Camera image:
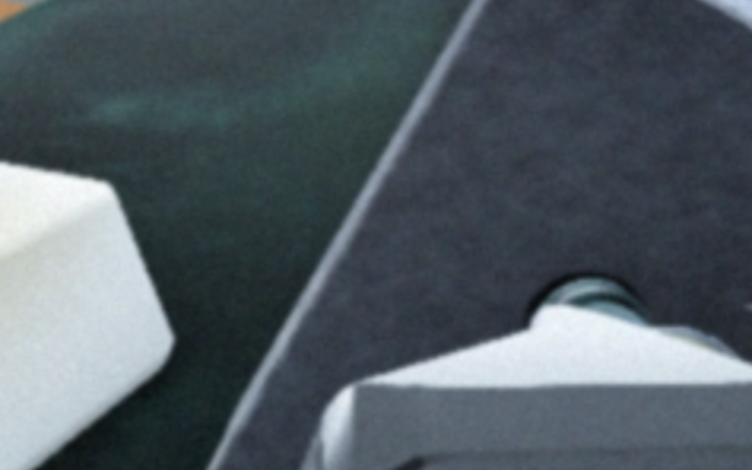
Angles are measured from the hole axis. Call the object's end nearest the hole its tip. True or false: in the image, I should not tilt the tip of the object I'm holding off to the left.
True

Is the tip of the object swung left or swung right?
It's swung left.

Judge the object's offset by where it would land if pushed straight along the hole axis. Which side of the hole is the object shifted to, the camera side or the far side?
The camera side, 3 mm.

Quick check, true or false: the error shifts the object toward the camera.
True

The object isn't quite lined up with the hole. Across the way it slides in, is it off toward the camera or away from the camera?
toward

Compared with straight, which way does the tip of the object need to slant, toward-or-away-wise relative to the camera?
Toward the camera

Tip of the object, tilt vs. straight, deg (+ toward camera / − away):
-9°
